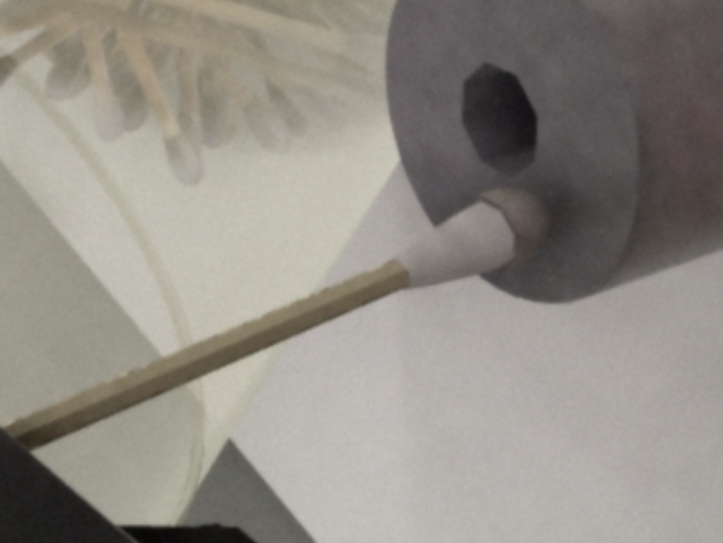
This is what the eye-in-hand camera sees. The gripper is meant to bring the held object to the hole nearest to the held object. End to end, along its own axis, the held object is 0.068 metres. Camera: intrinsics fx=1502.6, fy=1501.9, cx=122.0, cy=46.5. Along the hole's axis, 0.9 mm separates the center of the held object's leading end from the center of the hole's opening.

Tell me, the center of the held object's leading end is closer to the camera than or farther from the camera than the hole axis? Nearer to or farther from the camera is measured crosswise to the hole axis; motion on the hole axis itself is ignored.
closer
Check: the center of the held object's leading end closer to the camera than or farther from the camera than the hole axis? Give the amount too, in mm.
2.1 mm closer
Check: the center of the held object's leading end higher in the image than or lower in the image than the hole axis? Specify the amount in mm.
7.2 mm lower
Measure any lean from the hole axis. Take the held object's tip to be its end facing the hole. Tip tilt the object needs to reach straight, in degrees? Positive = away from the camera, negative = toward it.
-1.6°
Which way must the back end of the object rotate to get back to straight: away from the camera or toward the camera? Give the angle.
Away from the camera, 1.6°
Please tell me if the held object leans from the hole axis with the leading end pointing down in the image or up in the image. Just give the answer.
up
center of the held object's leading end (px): x=539, y=213
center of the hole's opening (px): x=498, y=119
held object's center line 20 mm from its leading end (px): x=316, y=309
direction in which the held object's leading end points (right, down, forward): [0.85, -0.26, 0.45]
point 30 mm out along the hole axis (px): x=138, y=219
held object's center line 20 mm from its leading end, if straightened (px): x=304, y=287
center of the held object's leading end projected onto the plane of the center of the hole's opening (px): x=548, y=210
